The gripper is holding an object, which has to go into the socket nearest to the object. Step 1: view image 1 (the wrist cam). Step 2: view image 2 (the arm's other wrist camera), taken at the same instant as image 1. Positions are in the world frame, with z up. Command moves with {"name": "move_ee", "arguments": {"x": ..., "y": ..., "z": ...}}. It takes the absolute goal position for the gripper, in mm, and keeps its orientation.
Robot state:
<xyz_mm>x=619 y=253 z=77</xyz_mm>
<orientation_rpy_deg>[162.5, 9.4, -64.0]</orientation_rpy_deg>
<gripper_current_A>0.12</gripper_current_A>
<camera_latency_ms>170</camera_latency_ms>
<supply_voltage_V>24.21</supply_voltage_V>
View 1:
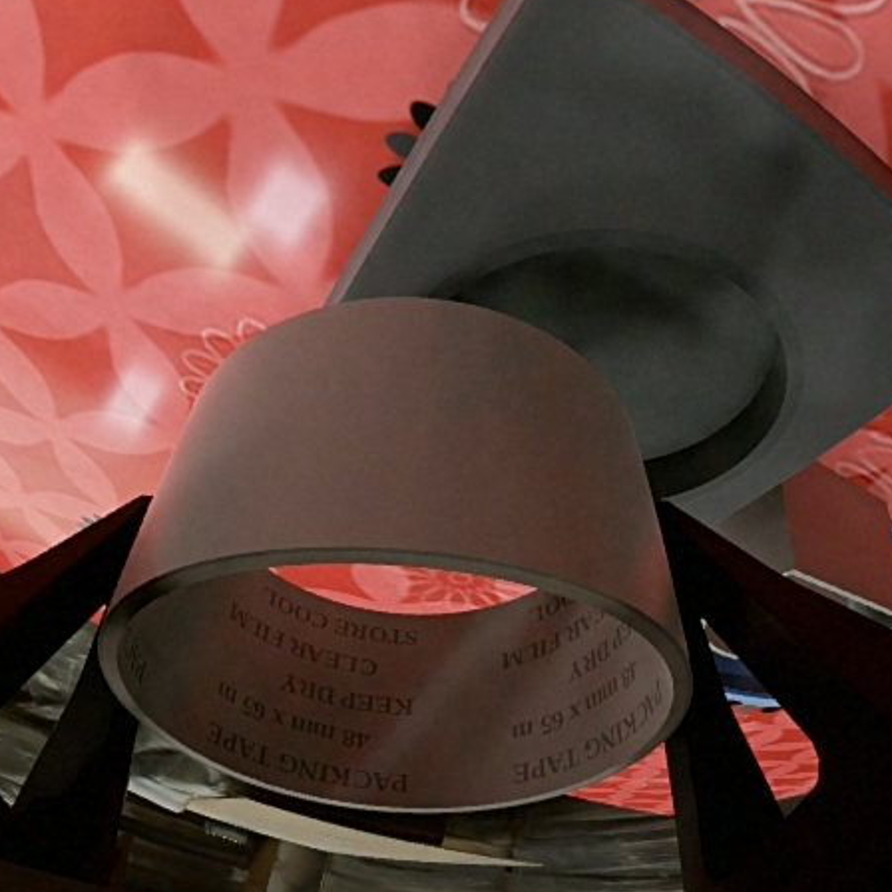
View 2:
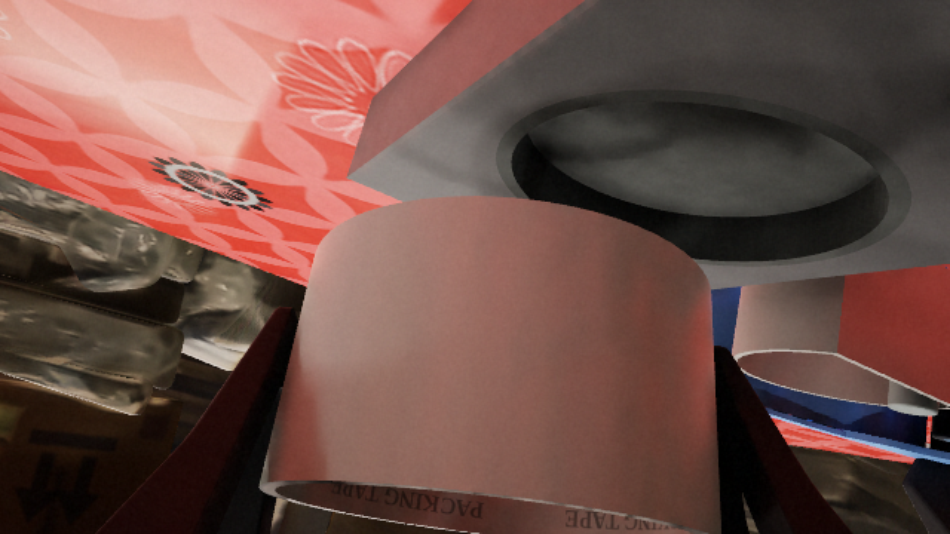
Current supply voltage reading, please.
24.21 V
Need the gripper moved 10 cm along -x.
{"name": "move_ee", "arguments": {"x": 519, "y": 253, "z": 77}}
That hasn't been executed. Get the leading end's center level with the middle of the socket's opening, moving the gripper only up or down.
{"name": "move_ee", "arguments": {"x": 619, "y": 253, "z": 39}}
